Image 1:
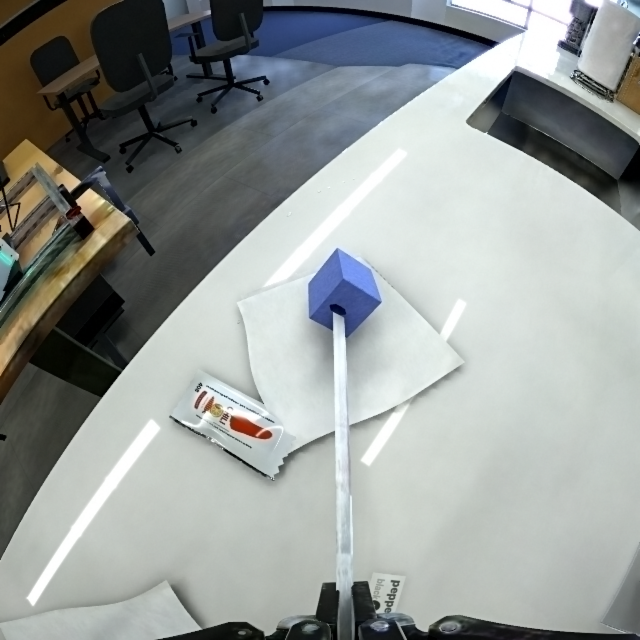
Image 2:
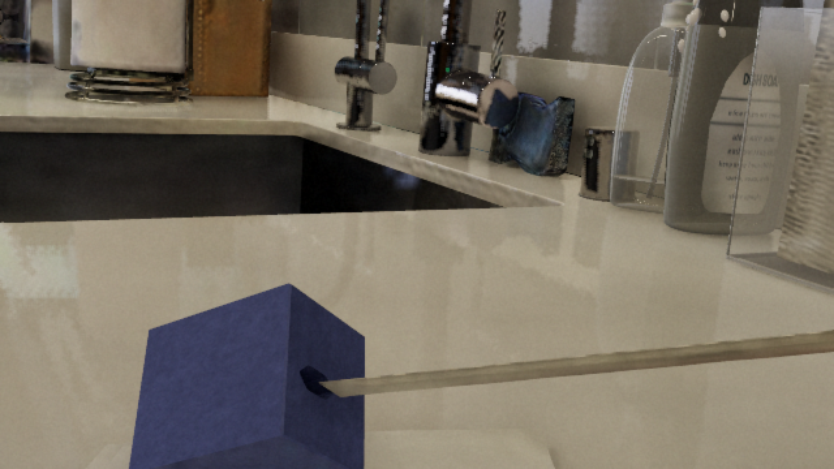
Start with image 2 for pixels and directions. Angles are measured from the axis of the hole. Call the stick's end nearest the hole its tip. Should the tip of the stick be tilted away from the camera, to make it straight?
No
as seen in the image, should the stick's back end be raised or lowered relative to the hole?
it should be raised.
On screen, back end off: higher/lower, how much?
Lower, 8°
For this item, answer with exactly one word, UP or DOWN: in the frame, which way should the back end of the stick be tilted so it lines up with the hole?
UP
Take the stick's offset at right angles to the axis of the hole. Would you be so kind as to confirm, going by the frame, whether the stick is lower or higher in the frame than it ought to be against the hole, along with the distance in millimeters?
Lower, 2.2 mm
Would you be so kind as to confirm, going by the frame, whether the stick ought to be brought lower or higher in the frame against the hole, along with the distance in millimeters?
Higher, 2.2 mm
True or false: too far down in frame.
True
